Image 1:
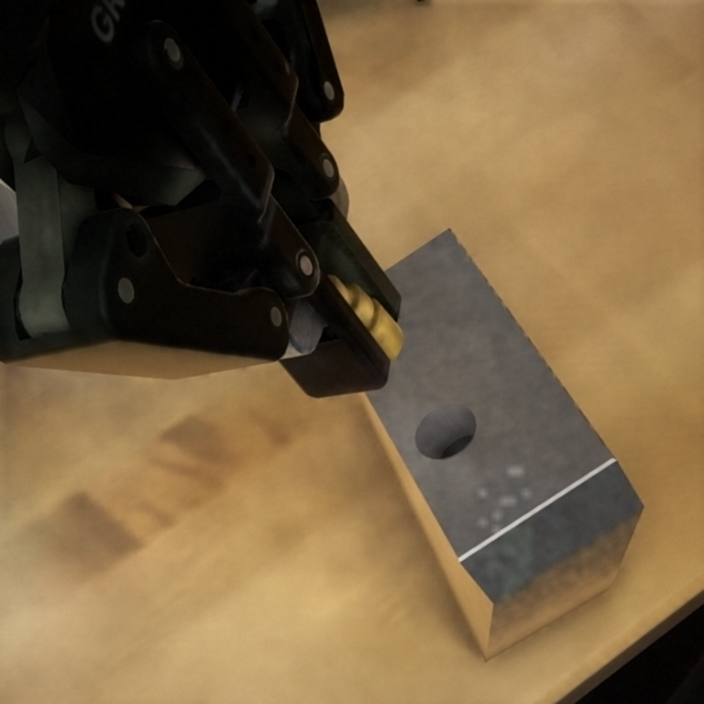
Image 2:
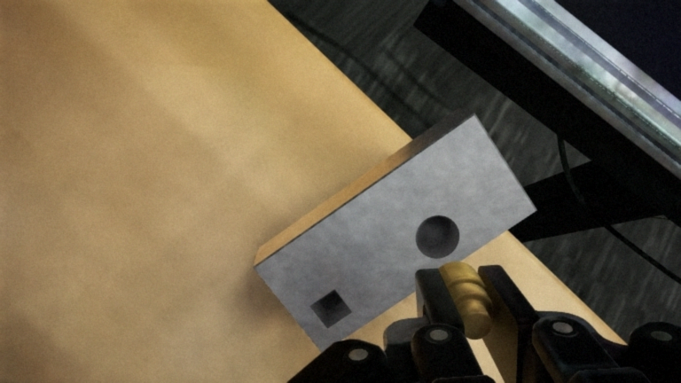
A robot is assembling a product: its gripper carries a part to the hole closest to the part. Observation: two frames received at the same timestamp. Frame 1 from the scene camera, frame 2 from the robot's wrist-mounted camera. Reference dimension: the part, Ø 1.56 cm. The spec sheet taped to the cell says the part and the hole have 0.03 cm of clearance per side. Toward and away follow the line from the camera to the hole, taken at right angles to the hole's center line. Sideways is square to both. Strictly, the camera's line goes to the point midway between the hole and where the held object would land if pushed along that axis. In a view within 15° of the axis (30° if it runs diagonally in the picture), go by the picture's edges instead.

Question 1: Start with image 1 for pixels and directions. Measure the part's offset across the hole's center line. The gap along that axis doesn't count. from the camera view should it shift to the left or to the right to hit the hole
to the right
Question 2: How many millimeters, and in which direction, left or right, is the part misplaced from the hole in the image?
2 mm, left
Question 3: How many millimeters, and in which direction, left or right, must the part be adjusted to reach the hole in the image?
2 mm, right
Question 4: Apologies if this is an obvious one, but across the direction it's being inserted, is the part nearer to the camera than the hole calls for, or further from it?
further
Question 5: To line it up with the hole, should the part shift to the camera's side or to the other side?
the camera's side
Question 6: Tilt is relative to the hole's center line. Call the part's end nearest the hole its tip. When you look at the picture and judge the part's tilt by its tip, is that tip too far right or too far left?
The tip is too far right.
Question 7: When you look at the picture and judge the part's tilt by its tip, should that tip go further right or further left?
The tip should go further left.
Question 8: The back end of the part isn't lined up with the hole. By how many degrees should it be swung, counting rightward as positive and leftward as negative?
+3°
